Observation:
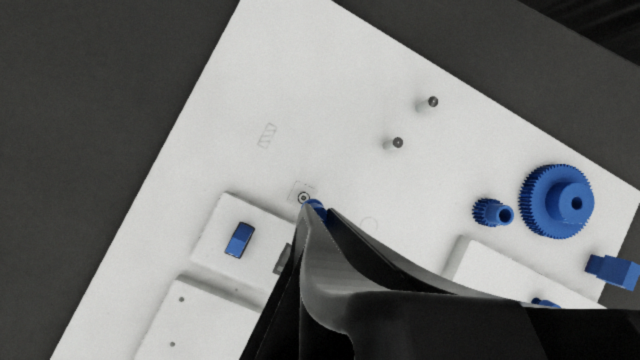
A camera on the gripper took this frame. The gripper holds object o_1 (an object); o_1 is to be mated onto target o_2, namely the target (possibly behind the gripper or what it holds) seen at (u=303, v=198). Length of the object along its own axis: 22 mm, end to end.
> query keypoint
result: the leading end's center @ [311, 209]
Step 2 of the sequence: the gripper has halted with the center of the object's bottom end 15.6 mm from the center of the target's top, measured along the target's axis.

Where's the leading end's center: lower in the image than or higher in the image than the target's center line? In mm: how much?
5 mm lower
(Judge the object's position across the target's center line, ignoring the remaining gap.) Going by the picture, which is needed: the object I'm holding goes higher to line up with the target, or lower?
higher
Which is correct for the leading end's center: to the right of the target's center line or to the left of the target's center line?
Right
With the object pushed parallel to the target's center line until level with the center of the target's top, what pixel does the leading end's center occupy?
[309, 206]
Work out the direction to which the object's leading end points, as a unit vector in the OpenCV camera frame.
[-0.25, -0.22, 0.94]
